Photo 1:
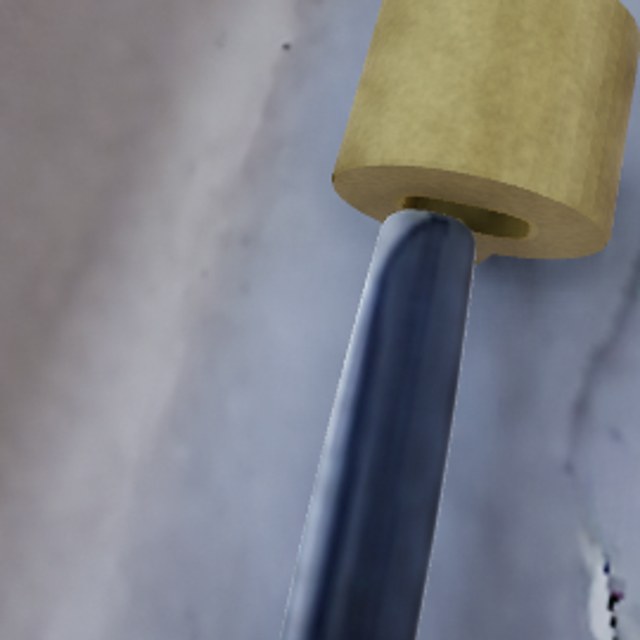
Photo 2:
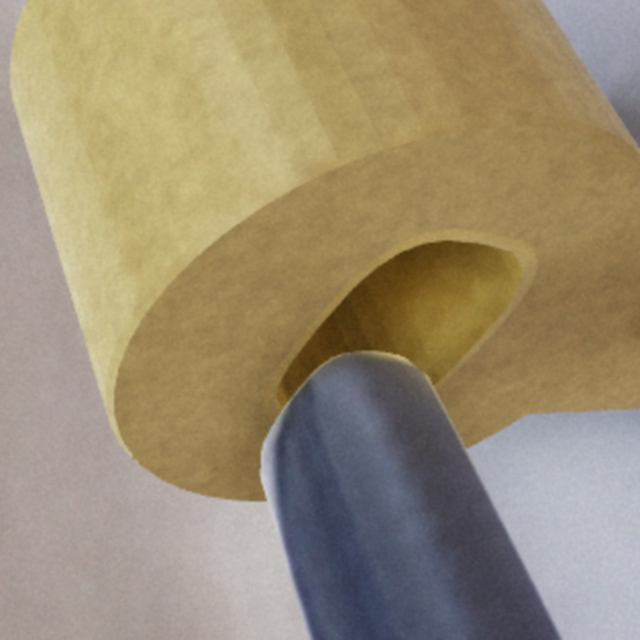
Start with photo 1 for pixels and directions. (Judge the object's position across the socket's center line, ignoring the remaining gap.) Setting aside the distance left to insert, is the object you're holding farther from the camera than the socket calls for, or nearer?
Nearer
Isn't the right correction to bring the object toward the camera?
No
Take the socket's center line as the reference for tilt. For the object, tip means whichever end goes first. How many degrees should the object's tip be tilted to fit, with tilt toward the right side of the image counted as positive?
2°
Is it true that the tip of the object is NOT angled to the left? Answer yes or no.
no
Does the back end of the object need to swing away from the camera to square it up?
Yes
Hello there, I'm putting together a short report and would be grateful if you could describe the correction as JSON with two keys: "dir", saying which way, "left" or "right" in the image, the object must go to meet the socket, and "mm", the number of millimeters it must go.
{"dir": "right", "mm": 4}
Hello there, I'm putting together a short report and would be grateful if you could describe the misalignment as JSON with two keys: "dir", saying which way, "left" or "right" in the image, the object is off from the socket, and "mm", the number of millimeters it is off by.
{"dir": "left", "mm": 4}
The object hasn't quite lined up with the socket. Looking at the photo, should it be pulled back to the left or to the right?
It should be pulled back to the right.
